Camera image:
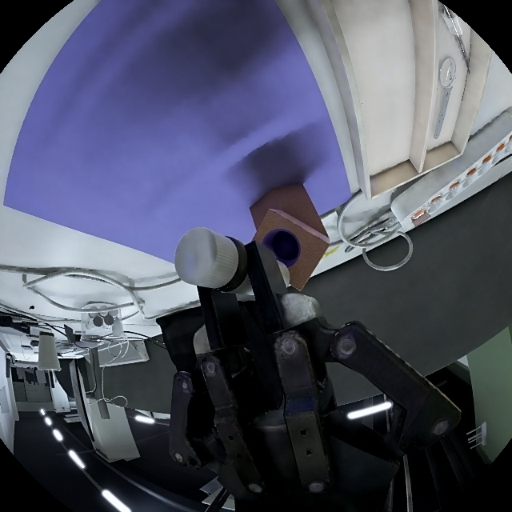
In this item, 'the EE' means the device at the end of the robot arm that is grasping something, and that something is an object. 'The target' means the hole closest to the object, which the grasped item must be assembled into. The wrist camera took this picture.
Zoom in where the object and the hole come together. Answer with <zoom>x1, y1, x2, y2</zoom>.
<zoom>130, 160, 360, 390</zoom>
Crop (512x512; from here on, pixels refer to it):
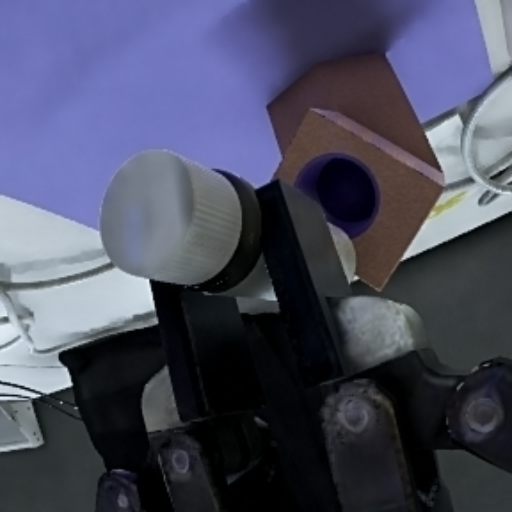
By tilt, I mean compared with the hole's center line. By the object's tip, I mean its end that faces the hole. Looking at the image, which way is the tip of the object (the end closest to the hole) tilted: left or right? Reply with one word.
right
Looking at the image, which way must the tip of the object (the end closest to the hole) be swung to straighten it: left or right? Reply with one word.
left
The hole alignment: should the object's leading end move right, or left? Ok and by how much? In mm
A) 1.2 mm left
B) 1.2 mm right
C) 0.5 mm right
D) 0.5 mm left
A
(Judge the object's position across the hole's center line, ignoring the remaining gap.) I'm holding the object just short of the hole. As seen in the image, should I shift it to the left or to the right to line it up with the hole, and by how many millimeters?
To the left, 1.2 mm
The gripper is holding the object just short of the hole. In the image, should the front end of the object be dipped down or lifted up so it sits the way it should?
up
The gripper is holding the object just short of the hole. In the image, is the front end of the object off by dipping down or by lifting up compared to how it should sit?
down
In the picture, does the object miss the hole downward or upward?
It misses downward in the picture.
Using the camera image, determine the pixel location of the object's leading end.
[320, 263]
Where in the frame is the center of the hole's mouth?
[335, 197]
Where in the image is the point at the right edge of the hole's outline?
[375, 199]
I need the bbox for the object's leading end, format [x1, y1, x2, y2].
[285, 225, 357, 302]
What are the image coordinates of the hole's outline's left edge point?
[296, 195]
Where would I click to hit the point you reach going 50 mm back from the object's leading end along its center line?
[232, 237]
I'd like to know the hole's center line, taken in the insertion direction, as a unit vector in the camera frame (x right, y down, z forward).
[0.32, -0.17, 0.93]
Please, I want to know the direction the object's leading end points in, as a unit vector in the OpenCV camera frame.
[0.44, 0.20, 0.88]
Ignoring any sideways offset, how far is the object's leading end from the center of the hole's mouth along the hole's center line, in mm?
Hard to tell when looking along the axis: about 11 to 29 mm. A look from the side would settle it.
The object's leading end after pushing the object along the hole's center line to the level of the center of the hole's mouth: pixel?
[337, 245]
